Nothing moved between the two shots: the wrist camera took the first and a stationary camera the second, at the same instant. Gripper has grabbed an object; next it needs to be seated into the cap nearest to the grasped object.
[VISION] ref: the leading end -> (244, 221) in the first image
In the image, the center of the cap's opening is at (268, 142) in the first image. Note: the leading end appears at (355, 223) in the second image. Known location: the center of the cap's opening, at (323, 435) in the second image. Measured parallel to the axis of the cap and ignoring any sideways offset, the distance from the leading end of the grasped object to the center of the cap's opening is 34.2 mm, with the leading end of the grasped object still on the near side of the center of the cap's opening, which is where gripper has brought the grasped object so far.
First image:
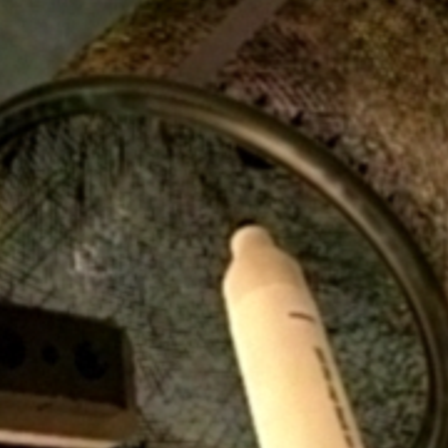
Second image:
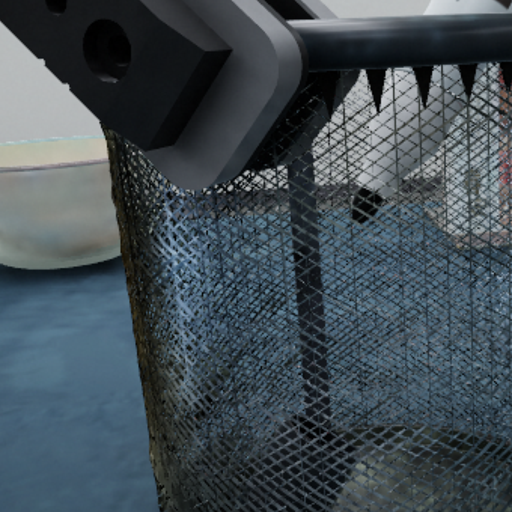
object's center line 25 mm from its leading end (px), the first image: (272, 312)
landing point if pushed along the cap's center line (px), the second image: (261, 398)
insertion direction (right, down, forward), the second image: [-0.47, 0.88, 0.01]
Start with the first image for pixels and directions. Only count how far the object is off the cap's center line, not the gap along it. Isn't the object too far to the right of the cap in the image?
No
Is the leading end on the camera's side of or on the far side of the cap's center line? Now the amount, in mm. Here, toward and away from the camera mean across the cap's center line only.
9.6 mm to the camera's side
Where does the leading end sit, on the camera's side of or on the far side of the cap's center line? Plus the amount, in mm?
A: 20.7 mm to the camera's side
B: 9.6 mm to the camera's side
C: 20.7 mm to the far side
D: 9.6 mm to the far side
B
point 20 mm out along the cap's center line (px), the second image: (379, 331)
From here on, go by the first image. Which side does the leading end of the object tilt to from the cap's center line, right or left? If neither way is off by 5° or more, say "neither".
neither
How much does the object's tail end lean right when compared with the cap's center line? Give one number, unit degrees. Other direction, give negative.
1
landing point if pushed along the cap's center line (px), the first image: (216, 115)
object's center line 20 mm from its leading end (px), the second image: (410, 121)
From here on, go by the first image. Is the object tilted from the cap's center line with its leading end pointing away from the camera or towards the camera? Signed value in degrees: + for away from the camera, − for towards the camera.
1
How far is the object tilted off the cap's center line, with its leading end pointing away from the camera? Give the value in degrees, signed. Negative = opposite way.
1
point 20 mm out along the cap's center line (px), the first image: (286, 201)
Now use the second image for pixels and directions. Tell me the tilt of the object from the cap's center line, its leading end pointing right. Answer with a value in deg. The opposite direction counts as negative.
0
